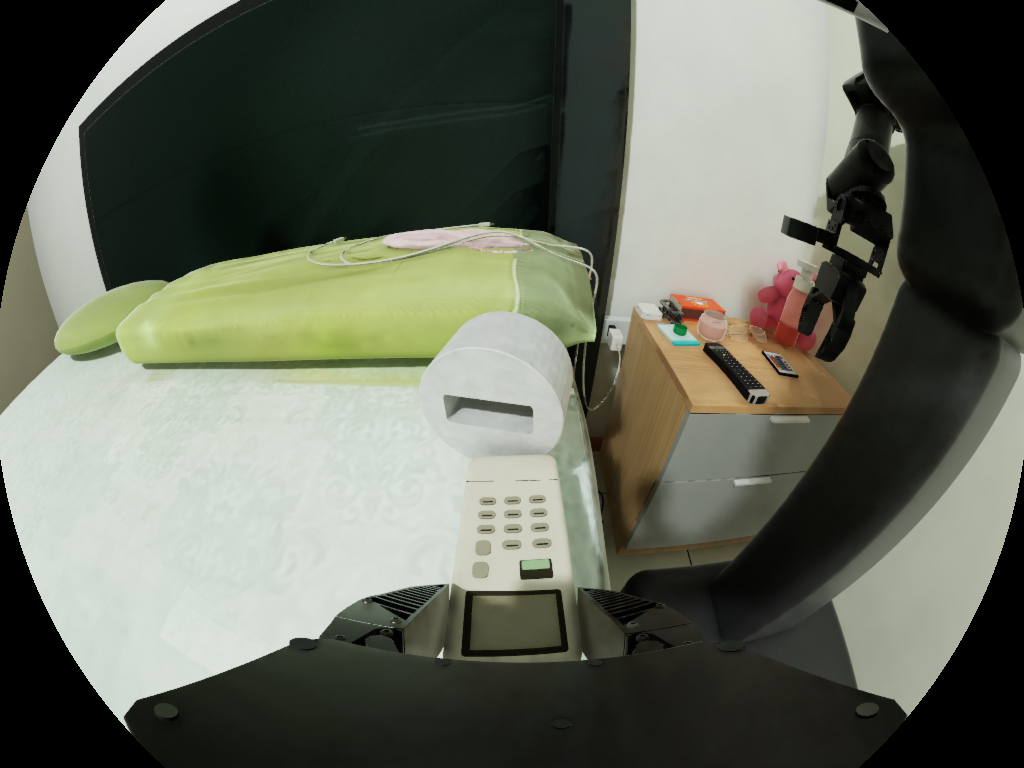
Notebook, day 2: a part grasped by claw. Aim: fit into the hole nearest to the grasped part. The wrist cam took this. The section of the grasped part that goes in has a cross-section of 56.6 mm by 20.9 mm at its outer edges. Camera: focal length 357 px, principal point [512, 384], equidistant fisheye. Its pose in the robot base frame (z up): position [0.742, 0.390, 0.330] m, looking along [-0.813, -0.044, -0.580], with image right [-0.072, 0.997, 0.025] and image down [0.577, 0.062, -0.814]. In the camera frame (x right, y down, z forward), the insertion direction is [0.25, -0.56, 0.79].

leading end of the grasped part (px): [512, 465]
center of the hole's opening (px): [487, 414]
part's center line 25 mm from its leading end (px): [512, 491]
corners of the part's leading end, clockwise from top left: [474, 454], [549, 452], [549, 475], [477, 477]
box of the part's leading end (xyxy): [474, 452, 549, 477]
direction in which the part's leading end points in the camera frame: [0.00, -0.45, 0.89]
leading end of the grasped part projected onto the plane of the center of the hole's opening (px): [515, 457]
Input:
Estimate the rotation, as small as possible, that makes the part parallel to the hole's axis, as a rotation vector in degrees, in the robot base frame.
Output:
[2, 9, -14]
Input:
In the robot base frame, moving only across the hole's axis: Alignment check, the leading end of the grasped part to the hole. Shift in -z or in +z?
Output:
+z
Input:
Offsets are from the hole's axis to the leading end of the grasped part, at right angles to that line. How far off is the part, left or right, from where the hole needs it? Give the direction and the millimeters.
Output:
27.4 mm right
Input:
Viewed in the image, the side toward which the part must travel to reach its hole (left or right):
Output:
Left
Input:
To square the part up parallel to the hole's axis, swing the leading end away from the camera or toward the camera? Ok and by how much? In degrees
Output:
12 deg toward
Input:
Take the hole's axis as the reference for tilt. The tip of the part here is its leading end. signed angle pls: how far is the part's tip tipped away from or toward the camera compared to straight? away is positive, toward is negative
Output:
+12°
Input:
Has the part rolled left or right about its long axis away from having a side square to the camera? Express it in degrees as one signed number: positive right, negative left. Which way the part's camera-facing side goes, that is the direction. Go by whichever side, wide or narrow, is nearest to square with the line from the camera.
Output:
-2
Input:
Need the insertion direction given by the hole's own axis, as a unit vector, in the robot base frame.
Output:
[-0.98, 0.18, 0.00]
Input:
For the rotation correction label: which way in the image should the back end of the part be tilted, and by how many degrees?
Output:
Left, 11°
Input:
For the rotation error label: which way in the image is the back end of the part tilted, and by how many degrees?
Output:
Right, 11°
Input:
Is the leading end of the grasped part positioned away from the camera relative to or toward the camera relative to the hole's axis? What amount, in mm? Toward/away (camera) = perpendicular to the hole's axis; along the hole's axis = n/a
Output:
27.8 mm away
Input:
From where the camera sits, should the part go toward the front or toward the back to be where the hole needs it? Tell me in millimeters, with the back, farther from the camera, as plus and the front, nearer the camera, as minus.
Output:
-27.8 mm
